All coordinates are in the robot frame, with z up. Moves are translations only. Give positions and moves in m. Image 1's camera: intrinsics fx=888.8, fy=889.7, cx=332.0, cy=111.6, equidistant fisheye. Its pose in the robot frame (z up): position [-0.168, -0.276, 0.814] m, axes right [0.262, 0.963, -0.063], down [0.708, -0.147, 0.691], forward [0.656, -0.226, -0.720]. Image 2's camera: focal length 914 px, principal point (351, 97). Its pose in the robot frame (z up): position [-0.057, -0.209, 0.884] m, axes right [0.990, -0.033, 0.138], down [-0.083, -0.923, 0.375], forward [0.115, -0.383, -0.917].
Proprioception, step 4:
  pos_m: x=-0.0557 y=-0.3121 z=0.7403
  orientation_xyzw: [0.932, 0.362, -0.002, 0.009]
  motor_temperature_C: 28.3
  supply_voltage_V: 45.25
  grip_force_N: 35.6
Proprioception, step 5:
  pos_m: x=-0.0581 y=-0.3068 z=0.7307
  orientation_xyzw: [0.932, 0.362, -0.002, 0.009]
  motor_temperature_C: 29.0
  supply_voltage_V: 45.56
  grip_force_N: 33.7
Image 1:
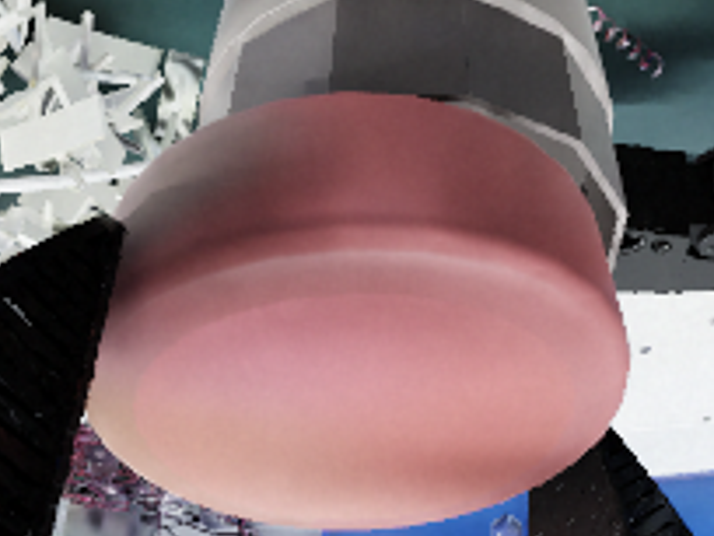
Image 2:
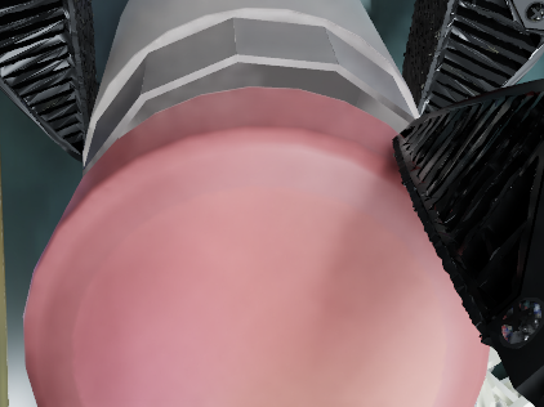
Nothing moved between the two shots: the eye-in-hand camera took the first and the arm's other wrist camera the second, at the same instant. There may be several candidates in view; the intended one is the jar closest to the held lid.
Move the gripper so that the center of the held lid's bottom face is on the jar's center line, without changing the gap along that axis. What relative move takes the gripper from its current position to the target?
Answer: x=0.0011 y=0.0084 z=0.0000
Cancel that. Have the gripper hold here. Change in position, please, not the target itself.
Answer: x=0.0000 y=0.0000 z=0.0000
